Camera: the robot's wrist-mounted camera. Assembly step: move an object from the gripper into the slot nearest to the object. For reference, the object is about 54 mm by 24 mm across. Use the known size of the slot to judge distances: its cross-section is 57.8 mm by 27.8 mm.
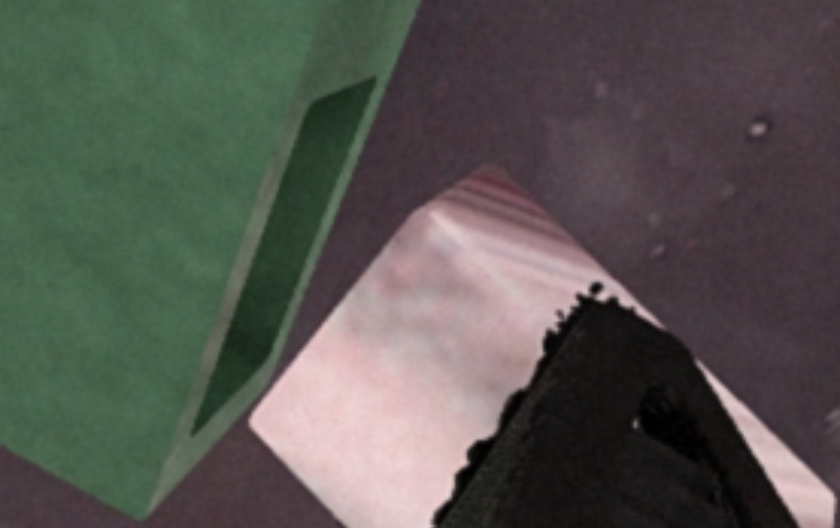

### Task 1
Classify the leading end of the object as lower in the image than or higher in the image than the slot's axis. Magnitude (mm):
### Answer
0.0 mm
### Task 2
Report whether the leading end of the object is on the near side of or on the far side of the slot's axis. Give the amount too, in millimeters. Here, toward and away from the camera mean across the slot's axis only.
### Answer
0.7 mm to the near side
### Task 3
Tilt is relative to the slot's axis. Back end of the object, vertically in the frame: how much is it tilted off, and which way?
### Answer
18°, down
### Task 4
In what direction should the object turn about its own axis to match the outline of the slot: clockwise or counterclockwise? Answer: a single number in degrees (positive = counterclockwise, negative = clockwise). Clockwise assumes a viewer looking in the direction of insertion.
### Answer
-11
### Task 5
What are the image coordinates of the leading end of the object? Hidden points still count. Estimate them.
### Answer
[361, 296]
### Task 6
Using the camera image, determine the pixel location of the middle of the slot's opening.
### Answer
[284, 256]
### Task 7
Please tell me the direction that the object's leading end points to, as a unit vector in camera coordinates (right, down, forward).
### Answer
[-0.71, -0.70, 0.08]
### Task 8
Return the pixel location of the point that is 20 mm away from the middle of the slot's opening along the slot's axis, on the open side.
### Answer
[398, 315]
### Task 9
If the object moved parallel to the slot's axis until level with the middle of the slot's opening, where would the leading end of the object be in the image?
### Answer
[283, 256]
